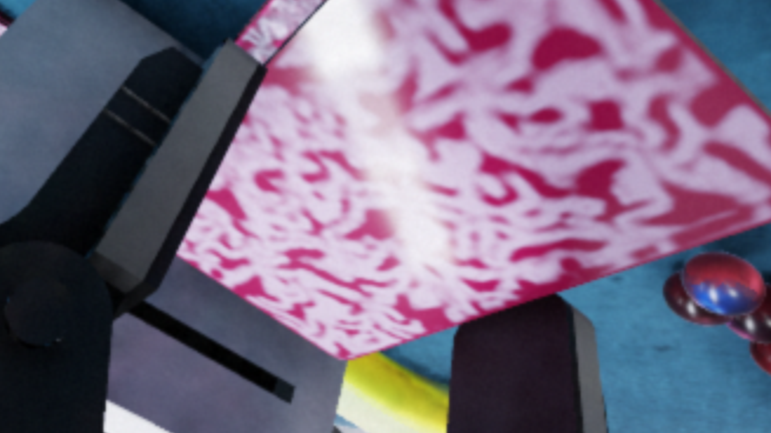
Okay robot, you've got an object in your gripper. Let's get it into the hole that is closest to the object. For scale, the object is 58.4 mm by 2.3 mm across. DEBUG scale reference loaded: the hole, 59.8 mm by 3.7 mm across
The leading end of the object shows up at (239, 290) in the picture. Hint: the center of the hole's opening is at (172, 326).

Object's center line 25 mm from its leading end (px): (311, 248)
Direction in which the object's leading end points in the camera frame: [-0.54, 0.47, 0.69]
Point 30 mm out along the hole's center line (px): (233, 295)
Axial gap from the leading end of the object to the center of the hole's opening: 21.8 mm
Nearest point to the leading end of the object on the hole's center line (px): (214, 305)
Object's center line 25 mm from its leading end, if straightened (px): (307, 254)
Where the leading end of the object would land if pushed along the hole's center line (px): (195, 312)
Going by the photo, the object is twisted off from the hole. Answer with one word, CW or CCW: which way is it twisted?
CW
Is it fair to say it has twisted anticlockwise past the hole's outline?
No
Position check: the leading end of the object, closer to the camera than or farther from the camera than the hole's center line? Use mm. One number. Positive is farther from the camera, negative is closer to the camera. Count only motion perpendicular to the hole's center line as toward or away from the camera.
6.9
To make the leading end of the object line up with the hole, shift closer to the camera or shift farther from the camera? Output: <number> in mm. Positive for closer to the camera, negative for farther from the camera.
6.9
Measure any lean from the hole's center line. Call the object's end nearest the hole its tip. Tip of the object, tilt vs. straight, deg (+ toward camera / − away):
4°
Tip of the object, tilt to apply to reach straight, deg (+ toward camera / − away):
-4°
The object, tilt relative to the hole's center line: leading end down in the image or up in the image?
Down
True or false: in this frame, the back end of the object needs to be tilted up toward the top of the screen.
False
